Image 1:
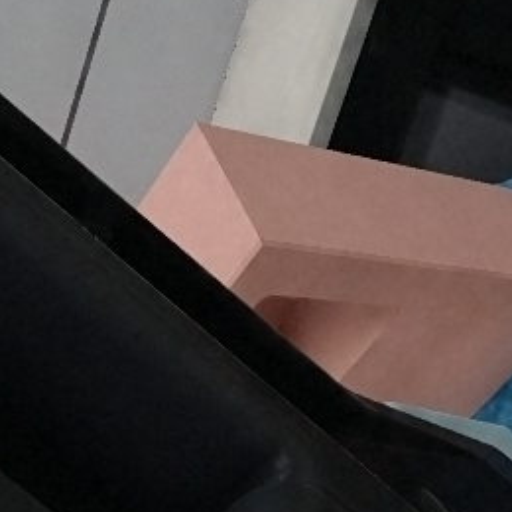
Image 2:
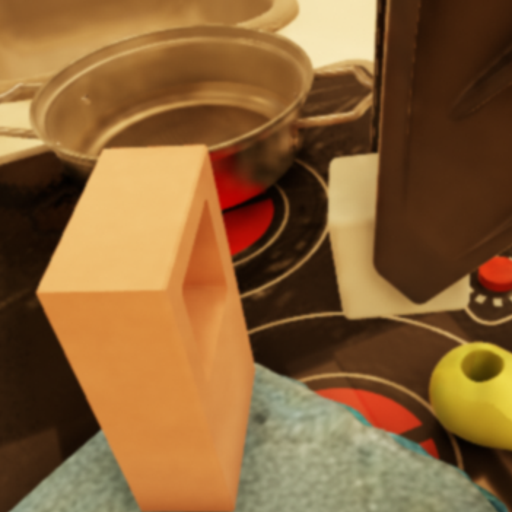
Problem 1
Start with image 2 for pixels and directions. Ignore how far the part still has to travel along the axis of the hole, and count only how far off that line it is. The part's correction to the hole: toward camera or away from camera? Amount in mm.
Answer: Toward camera, 4.3 mm.
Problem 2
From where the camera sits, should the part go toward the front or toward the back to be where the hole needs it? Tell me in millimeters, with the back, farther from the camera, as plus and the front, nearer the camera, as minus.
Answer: -4.3 mm
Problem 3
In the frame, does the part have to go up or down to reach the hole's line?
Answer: It has to go down in the frame.
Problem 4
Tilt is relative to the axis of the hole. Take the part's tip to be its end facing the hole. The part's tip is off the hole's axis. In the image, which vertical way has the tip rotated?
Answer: Down
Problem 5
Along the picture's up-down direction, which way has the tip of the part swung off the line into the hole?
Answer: Downward
